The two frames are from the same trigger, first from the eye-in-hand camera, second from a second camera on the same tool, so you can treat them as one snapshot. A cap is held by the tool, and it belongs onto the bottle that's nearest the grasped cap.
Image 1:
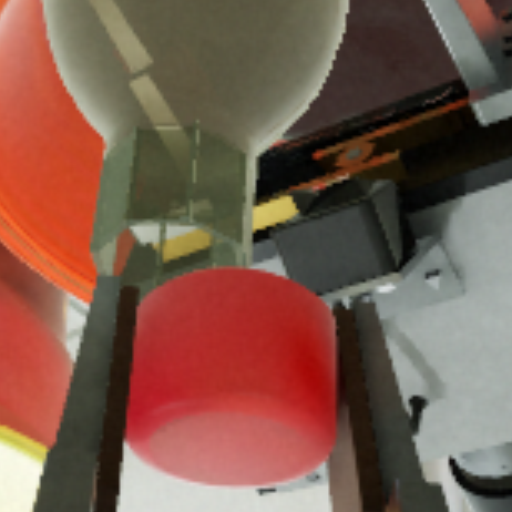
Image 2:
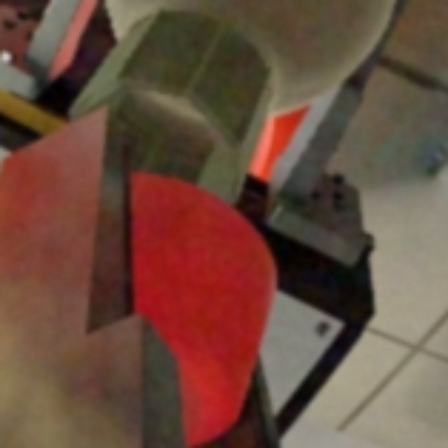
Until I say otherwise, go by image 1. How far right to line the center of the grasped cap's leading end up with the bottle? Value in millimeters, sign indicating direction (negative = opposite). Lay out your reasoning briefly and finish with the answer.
Leading end at [235, 318], bottle at [170, 266]
Gap along the axis ≈ 7.6 mm
Pushed straight on, it lands at [237, 279]
Its miss has a component of 67.8 px right
Scale that way ≈ 6.31 px/mm
Offset = 67.8 / 6.31 = 10.7 mm
Answer: -10.7
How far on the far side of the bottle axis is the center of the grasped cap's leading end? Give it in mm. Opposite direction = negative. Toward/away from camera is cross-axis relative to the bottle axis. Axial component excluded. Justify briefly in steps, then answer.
Image 1: leading end at [235, 318], bottle at [170, 266]
Image 2: leading end at [165, 253], bottle at [152, 157]
Let g be the gap along the axis, d the offset away from image 1's camera, and s the offset to the right in image 1
s ≈ 10.8 mm
In image 1 it looks 7.1 mm out along the axis: 0.81 g + 0.59 d - 0.02 s = 7.1
In image 2 it looks 7.5 mm across the axis (right is positive): -0.59 d + 0.81 s = 7.5
Solving: g = 7.5 mm, d = 2.1 mm
Answer: +2.1
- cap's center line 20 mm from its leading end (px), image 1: [229, 433]
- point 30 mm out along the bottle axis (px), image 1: [154, 434]
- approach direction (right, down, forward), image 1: [0.11, -0.82, 0.56]
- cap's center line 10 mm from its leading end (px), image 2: [142, 306]
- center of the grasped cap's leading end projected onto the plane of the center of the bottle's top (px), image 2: [181, 217]
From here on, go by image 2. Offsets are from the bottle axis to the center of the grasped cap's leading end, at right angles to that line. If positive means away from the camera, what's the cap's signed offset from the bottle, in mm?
+8.3 mm
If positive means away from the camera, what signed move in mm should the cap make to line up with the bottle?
-8.3 mm
